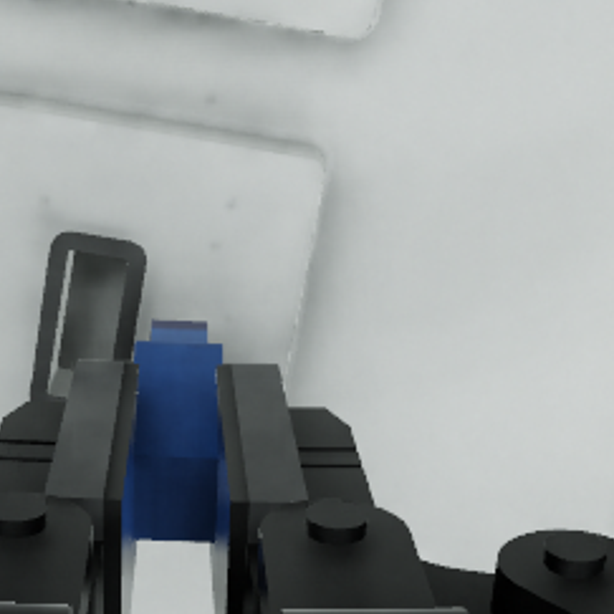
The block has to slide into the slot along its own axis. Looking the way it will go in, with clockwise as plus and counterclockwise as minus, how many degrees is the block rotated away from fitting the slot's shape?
-7.0°
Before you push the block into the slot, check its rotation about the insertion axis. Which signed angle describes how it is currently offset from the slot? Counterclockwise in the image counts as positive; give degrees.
+7.0°
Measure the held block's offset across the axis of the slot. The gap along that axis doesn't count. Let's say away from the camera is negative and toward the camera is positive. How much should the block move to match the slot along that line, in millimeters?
+1.9 mm
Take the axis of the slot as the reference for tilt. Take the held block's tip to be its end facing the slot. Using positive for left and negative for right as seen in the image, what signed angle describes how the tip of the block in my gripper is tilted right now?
2.5°
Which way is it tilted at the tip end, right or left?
left
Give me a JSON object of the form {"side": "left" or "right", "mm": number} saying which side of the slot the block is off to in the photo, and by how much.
{"side": "right", "mm": 12.0}
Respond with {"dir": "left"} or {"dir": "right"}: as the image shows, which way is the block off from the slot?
{"dir": "right"}
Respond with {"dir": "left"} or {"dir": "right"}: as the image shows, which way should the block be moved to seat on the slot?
{"dir": "left"}
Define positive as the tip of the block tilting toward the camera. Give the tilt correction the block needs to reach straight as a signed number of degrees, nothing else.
-3.9
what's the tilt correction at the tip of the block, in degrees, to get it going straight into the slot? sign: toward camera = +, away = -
-3.9°
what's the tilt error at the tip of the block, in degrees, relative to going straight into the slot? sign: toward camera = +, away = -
+3.9°
